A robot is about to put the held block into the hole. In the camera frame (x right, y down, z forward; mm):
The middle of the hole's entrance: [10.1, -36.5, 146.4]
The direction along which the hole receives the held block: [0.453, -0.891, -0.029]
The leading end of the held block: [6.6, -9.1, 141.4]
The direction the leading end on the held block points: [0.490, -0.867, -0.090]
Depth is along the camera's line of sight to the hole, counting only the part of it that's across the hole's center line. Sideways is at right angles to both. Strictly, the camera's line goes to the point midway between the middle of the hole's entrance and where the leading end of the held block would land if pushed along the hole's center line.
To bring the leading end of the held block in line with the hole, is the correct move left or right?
left

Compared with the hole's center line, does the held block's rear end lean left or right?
left

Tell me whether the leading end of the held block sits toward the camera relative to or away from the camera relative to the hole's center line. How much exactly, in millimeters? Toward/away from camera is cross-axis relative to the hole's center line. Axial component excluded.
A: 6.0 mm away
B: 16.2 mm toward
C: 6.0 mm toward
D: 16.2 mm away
C

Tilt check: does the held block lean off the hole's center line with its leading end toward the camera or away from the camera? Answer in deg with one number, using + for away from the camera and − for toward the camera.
-4
